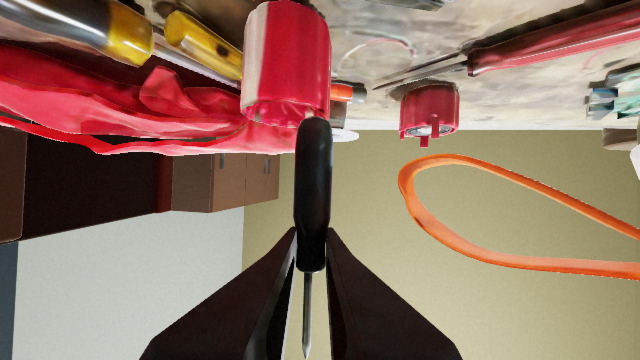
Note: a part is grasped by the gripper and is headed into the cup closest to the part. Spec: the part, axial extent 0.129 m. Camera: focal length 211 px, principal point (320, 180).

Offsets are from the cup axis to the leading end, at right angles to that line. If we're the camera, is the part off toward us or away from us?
toward us
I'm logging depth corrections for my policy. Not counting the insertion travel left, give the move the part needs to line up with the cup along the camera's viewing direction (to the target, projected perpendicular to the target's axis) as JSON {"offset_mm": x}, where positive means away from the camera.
{"offset_mm": 9.4}
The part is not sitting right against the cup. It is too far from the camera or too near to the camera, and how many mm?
Too near to the camera, by 9.4 mm.
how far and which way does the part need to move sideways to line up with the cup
16.4 mm left
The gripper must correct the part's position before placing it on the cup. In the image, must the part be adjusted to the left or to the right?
To the left
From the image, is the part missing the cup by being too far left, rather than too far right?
No
